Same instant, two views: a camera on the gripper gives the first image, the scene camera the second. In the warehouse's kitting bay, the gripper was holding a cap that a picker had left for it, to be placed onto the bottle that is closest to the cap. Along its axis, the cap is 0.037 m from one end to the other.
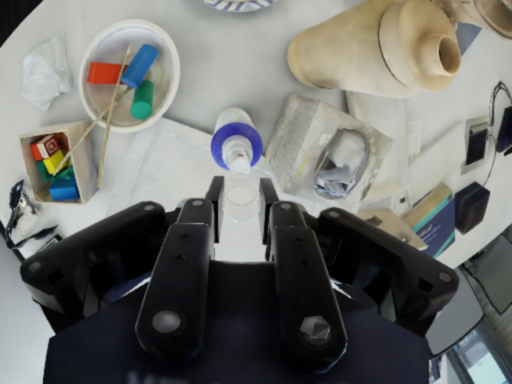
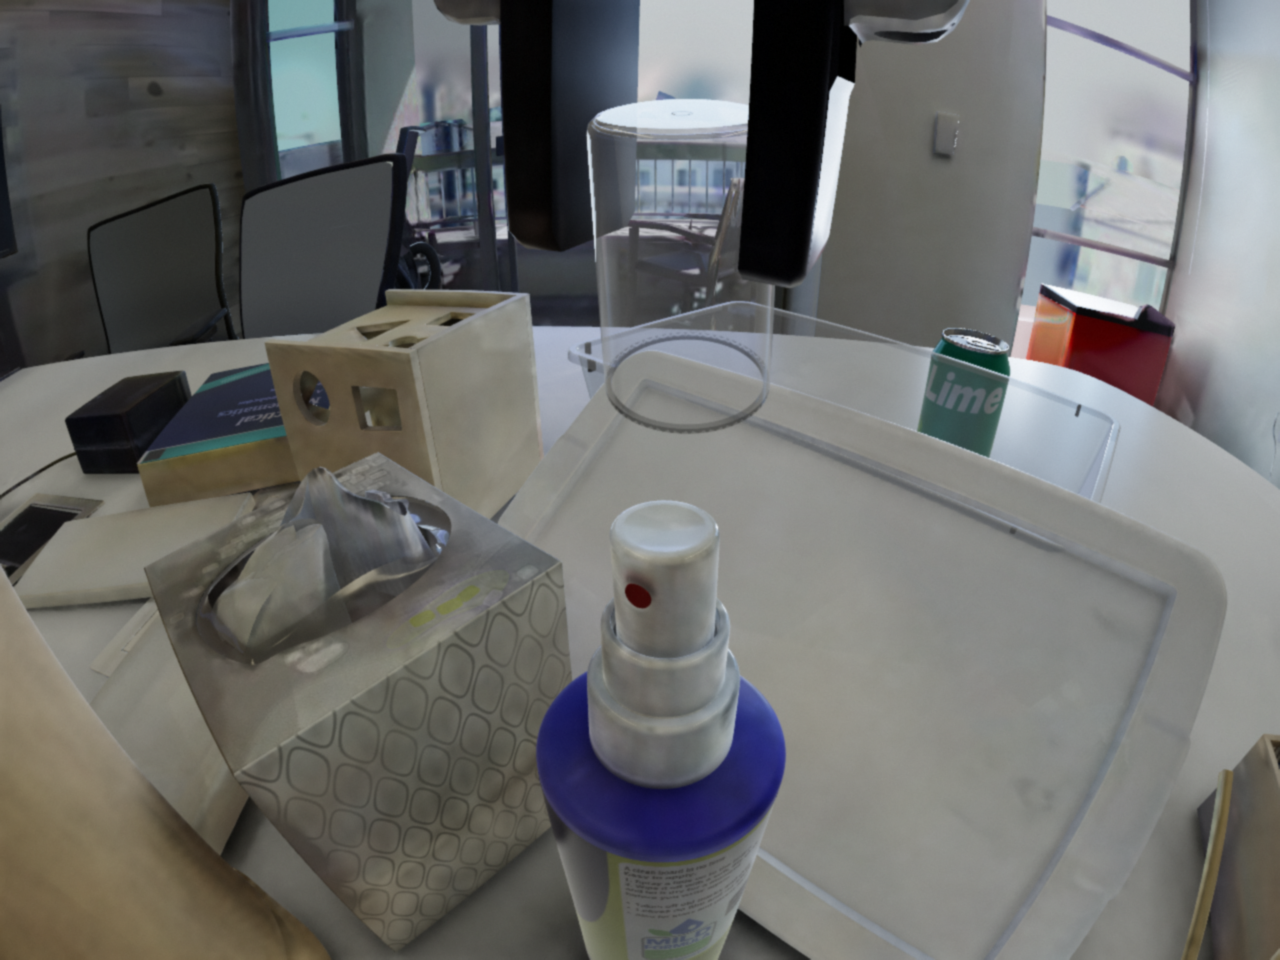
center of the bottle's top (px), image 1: (240, 168)
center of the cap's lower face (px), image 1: (240, 189)
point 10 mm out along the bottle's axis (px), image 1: (240, 173)
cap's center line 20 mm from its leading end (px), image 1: (241, 196)
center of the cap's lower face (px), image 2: (687, 380)
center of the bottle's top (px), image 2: (664, 526)
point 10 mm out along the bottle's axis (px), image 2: (665, 466)
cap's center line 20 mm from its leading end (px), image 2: (685, 248)
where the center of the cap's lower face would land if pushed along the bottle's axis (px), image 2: (683, 500)
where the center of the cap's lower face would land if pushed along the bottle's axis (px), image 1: (239, 177)
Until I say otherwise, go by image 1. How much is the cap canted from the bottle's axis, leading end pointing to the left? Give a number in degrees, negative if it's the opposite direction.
-1
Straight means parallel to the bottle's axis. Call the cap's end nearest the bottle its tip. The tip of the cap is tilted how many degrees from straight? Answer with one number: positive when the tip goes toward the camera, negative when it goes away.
-15°
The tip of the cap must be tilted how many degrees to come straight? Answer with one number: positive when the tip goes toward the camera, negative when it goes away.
+15°
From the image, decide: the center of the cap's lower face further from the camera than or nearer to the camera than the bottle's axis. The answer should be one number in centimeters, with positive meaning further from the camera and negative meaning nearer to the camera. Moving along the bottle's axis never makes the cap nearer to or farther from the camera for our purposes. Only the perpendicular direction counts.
0.77
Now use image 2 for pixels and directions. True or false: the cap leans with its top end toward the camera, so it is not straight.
True
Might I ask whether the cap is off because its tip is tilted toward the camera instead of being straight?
No
